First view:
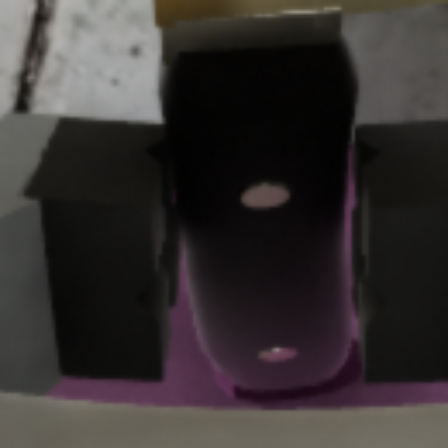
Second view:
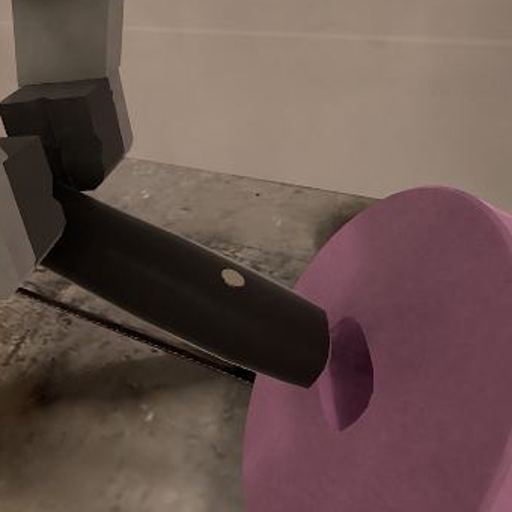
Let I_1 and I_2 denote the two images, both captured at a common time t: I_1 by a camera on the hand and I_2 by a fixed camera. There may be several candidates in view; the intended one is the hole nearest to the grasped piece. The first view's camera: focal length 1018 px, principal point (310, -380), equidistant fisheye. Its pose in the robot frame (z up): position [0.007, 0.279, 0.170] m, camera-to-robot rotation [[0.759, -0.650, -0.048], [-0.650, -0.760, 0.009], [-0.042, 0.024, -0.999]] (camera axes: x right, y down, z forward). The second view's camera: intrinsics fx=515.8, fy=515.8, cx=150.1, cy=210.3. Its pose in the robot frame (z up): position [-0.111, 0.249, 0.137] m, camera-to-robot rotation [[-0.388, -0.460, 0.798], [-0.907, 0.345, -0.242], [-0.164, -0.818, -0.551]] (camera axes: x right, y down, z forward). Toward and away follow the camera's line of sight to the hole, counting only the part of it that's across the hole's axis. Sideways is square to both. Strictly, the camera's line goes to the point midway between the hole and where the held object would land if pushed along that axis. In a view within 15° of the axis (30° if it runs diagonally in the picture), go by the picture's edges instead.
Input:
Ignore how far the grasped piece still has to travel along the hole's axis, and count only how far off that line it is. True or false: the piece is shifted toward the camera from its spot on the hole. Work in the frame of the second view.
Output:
True
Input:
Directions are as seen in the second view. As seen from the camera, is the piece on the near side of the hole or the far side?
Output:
near
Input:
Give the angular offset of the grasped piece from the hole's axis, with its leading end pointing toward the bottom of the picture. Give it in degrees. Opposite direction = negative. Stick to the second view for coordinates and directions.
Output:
2
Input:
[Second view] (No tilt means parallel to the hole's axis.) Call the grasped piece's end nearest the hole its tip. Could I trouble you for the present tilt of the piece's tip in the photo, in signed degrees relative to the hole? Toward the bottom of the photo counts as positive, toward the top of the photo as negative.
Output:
+2°
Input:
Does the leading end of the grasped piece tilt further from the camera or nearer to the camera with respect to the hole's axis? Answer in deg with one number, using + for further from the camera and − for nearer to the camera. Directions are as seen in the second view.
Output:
-8
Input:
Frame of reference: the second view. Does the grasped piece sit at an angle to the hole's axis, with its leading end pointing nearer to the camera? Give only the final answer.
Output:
Yes
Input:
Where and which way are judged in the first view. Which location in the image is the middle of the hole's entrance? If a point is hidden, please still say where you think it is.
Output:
(288, 353)
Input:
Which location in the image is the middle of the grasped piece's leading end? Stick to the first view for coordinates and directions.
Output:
(277, 359)
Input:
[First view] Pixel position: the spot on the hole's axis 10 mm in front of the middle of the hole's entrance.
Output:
(278, 335)
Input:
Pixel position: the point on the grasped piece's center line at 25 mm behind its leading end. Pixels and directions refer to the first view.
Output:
(274, 292)
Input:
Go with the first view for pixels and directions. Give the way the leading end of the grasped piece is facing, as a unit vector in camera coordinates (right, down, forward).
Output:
[-0.01, 0.87, 0.49]
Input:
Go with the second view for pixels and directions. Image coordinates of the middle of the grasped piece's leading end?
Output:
(323, 353)
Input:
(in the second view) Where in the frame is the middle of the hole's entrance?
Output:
(342, 369)
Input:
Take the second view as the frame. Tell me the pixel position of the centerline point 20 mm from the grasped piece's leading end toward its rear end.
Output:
(215, 300)
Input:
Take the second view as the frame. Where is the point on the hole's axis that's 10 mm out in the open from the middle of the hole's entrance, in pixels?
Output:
(291, 346)
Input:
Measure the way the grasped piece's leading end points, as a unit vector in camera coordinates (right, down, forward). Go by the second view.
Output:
[0.90, 0.44, -0.06]
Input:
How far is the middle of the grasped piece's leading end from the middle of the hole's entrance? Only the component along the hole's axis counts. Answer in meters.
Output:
0.0054 m
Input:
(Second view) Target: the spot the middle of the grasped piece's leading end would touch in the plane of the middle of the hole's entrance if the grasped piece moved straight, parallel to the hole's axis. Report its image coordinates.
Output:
(351, 366)
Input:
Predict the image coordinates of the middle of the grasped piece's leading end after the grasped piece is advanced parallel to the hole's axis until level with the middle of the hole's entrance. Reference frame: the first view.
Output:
(283, 368)
